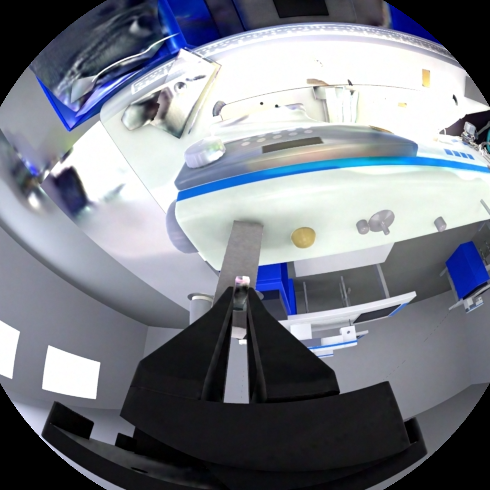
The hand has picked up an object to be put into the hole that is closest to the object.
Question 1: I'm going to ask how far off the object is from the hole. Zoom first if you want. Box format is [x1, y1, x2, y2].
[190, 260, 290, 360]
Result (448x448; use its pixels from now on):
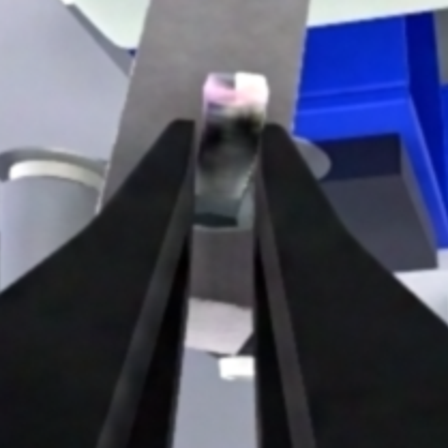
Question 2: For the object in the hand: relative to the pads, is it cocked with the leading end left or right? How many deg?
4° left
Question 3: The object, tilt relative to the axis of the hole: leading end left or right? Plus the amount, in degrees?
2° right
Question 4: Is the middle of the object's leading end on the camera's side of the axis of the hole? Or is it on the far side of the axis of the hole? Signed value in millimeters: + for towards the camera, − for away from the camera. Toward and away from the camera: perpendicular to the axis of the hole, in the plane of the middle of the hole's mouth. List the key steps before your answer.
Leading end at x=218, y=184, hole at x=215, y=203
Gap along the axis ≈ 1.9 mm
Pushed straight in, it lands at x=217, y=188
Its miss has a component of 15.3 px away from the camera
Scale that way ≈ 6.46 px/mm
Offset = 15.3 / 6.46 = 2.4 mm
Answer: -2.4
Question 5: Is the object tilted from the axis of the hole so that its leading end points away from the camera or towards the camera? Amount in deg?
5° towards
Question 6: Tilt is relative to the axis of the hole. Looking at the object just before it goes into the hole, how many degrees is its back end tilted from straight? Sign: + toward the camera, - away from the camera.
-5°
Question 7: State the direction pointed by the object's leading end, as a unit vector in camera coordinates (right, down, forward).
[-0.10, 0.67, 0.74]
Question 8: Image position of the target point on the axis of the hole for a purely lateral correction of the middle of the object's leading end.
x=216, y=199
